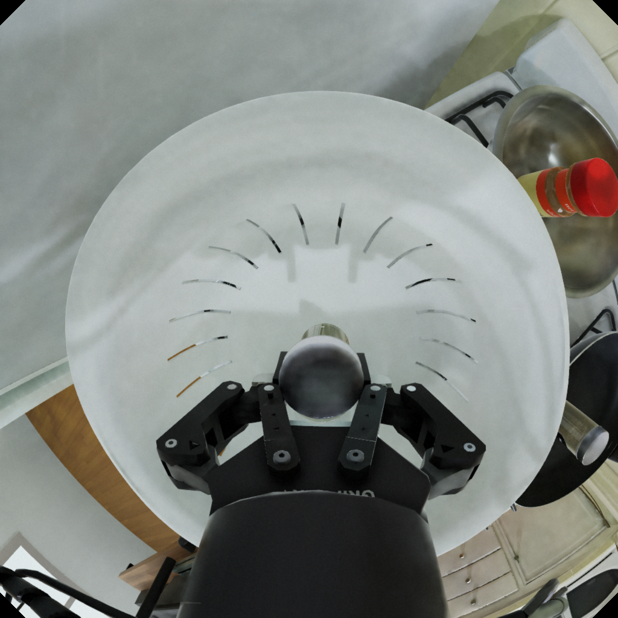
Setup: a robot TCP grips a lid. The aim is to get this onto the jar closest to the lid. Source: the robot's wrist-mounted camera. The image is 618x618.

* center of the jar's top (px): (321, 395)
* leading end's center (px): (321, 373)
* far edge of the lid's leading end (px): (319, 407)
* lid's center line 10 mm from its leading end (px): (321, 380)
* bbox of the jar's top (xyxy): [289, 365, 354, 422]
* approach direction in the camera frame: [0.07, -0.20, 0.98]
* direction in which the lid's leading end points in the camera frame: [0.06, -0.18, 0.98]
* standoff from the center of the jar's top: 3 mm
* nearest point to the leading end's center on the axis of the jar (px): (321, 398)
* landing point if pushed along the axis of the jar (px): (321, 370)
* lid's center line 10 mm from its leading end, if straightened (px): (321, 381)
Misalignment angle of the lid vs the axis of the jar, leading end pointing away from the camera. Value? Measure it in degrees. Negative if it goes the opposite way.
2
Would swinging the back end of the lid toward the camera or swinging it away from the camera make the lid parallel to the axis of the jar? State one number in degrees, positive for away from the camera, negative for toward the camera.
2
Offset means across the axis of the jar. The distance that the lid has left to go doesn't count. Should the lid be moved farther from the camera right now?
Yes
